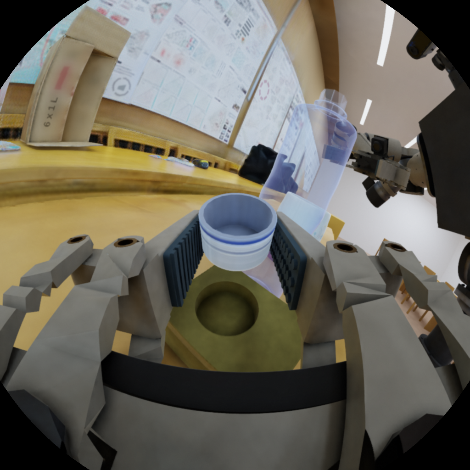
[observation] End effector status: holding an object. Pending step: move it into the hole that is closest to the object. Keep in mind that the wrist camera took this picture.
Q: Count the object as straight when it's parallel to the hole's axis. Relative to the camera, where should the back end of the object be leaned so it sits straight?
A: Away from the camera
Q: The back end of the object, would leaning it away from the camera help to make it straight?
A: Yes
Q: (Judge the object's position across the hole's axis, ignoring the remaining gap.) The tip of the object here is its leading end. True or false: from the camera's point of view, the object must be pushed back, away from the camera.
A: False
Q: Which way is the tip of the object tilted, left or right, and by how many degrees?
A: Right, 3 degrees
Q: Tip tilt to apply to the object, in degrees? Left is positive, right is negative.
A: +3°
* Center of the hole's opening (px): (227, 306)
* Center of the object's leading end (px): (235, 246)
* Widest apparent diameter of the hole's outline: 64 px
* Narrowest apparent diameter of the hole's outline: 54 px
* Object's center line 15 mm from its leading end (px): (237, 222)
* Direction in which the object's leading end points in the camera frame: [-0.04, 0.74, 0.68]
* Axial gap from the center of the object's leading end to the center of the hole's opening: 34.2 mm
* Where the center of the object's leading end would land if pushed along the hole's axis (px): (229, 286)
